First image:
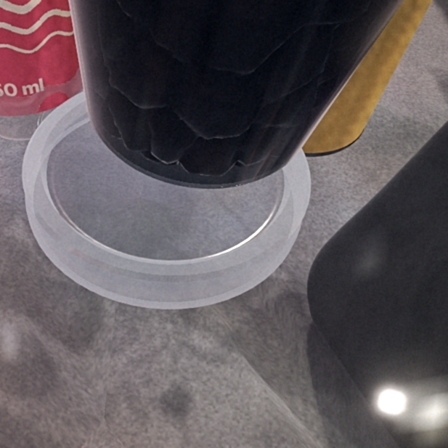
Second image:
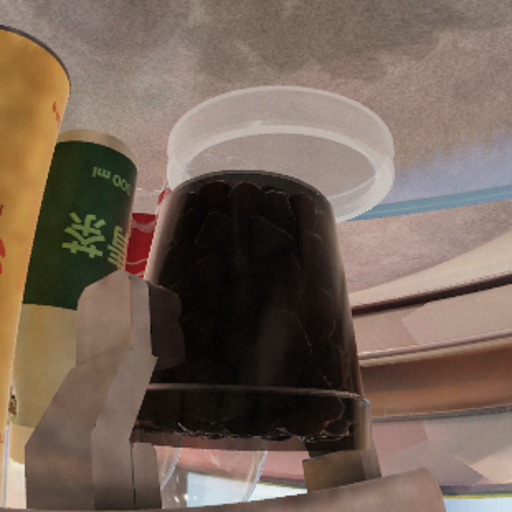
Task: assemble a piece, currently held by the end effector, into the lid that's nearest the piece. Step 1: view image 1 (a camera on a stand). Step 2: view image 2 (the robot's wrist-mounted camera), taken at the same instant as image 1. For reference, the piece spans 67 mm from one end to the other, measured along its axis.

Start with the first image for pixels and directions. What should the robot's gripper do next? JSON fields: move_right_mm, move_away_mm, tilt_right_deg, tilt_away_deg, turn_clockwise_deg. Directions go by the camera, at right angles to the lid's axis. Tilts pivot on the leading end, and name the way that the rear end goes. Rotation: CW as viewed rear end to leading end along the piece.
{"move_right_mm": -5.7, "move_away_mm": -7.8, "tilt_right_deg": -3, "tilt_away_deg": 2, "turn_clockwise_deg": 0}
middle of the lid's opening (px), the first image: (165, 156)
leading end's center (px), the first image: (195, 108)
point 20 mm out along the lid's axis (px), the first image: (172, 85)
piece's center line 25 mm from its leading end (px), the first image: (218, 4)
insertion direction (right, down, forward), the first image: [0.00, 0.60, 0.80]
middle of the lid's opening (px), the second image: (280, 188)
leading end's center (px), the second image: (247, 214)
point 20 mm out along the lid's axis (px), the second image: (280, 250)
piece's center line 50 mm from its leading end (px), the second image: (241, 386)
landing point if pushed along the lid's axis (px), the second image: (248, 187)
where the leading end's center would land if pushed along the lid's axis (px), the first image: (191, 137)

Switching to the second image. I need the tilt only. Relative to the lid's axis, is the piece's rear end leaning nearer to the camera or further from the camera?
nearer
